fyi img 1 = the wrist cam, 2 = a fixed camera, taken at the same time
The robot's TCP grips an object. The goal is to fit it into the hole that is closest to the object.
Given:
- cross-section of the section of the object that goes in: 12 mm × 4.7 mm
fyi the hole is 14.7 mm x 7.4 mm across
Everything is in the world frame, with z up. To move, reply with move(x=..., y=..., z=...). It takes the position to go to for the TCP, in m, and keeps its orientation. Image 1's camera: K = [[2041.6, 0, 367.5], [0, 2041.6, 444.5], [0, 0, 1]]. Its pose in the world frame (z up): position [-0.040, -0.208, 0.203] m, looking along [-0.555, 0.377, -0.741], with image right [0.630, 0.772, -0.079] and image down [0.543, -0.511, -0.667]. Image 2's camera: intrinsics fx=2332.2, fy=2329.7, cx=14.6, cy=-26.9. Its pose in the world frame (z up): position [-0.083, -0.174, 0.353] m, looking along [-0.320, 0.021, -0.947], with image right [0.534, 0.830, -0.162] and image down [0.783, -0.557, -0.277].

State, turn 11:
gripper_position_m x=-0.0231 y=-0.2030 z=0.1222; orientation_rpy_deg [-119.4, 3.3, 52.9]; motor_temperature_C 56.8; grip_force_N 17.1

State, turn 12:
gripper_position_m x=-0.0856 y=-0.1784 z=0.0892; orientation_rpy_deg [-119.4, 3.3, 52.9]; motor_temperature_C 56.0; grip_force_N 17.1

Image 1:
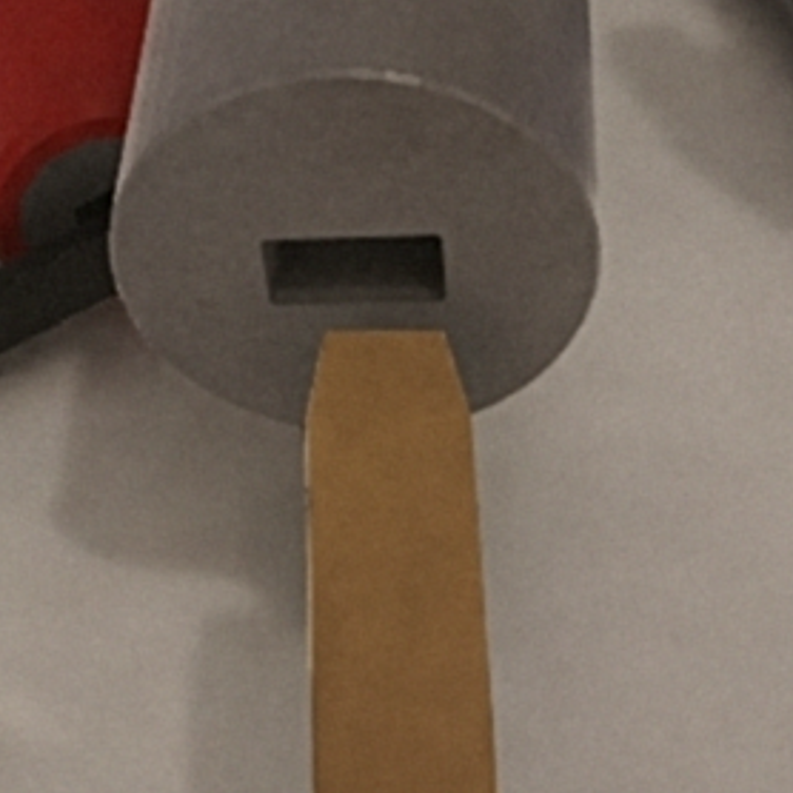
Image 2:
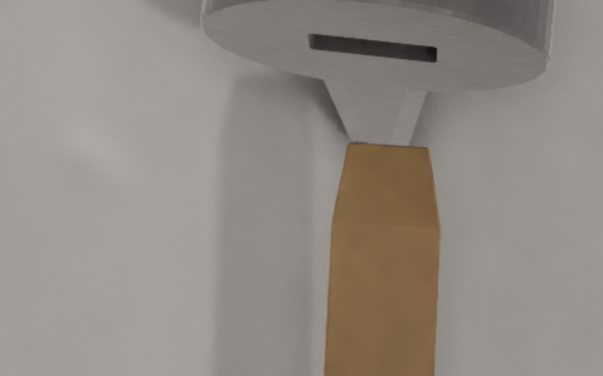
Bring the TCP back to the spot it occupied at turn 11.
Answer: move(x=-0.0231, y=-0.2030, z=0.1222)
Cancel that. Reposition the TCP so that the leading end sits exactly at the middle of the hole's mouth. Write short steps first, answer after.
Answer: Now at x=-0.0856 y=-0.1784 z=0.0892
Move by x=-0.0111 y=0.0056 z=-0.0046
x: -0.0856 - 0.0111 = -0.0967
y: -0.1784 + 0.0056 = -0.1728
z: 0.0892 - 0.0046 = 0.0846
=> move(x=-0.0967, y=-0.1728, z=0.0846)
